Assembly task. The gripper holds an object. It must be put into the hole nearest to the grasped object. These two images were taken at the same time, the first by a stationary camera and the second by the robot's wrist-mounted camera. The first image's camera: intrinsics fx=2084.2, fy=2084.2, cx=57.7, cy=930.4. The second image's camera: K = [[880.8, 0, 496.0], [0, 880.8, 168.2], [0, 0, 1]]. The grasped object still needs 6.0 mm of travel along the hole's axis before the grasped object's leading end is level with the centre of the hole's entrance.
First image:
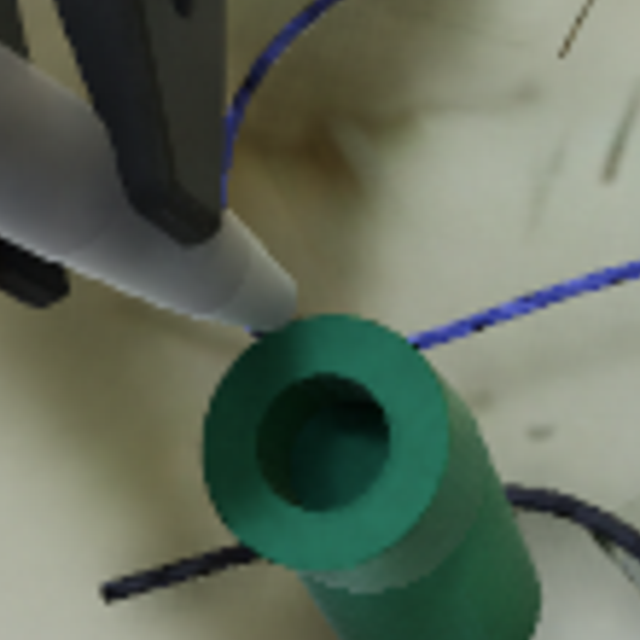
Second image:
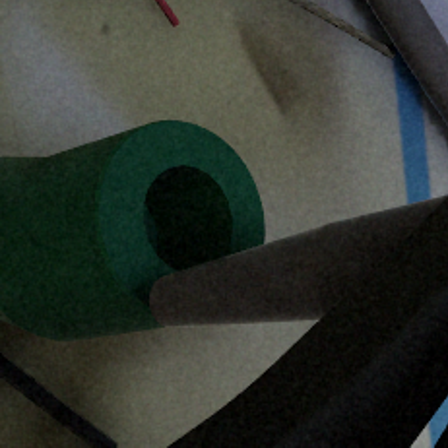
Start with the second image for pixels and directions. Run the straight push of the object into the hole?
No. Swing the object's tail end 3.4° to the near side, pivoting on its leading end. Shift the object 9.3 mm toward the top of the picture and 10.5 mm to the far side. Then slide it straight in.
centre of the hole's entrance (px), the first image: (322, 442)
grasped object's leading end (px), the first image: (269, 301)
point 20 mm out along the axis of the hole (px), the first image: (275, 411)
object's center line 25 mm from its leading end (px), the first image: (195, 258)
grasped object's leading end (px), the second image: (168, 301)
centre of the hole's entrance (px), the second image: (190, 219)
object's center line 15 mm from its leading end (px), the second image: (267, 284)
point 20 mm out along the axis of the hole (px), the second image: (304, 191)
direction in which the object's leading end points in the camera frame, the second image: [-0.87, 0.19, 0.45]
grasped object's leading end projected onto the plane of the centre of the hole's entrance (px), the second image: (134, 307)
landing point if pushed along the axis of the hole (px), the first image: (283, 314)
